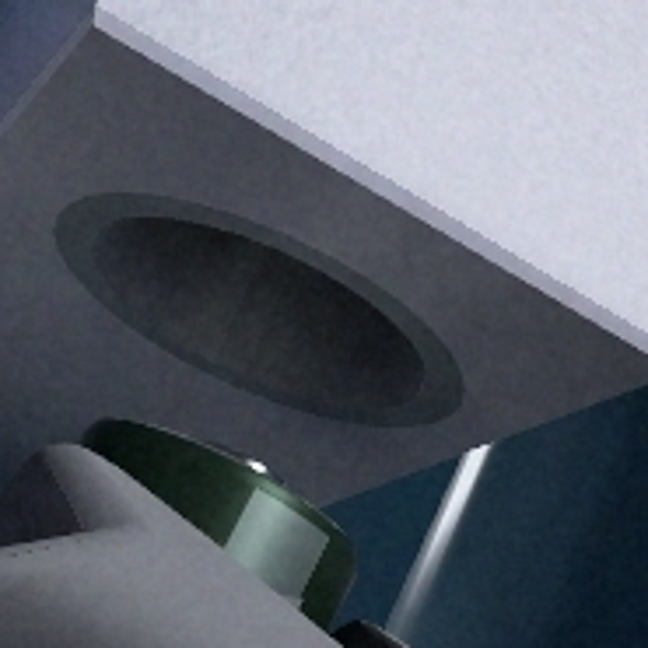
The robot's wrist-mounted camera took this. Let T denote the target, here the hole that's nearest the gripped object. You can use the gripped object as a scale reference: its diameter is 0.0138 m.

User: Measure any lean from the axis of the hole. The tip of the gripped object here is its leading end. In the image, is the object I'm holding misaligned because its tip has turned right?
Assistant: Yes
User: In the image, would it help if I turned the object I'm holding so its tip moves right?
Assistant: No
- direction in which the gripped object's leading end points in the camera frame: [0.43, -0.86, 0.26]
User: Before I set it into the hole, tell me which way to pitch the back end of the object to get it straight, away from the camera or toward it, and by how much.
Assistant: Toward the camera by 4°
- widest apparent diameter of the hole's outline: 362 px
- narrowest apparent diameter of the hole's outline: 129 px
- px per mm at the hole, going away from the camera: 7.8
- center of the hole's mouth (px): (257, 317)
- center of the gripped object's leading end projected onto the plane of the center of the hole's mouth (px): (297, 338)
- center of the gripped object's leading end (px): (242, 462)
